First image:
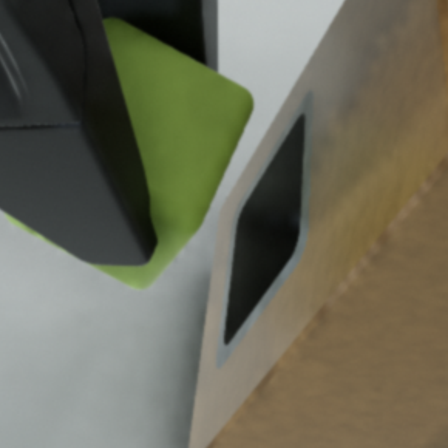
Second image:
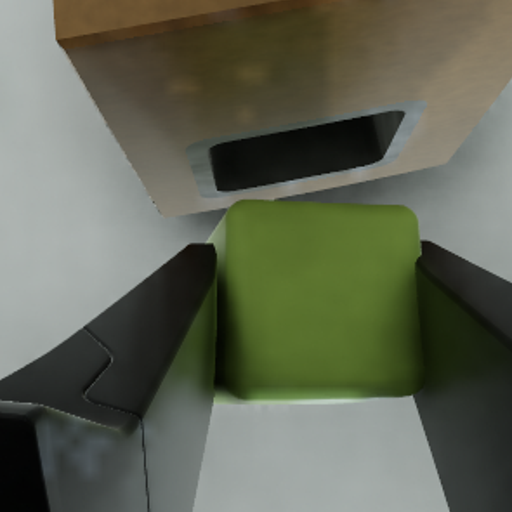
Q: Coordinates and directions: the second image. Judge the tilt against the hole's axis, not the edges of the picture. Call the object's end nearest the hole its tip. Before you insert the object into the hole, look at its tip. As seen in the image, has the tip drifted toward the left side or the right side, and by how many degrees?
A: The right side, 9.8 degrees

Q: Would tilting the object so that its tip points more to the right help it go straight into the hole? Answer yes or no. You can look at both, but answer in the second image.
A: no

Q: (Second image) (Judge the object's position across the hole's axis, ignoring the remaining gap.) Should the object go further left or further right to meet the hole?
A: right

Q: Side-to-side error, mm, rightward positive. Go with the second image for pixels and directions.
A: -2.1 mm

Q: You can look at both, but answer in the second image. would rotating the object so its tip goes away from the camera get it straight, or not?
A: no
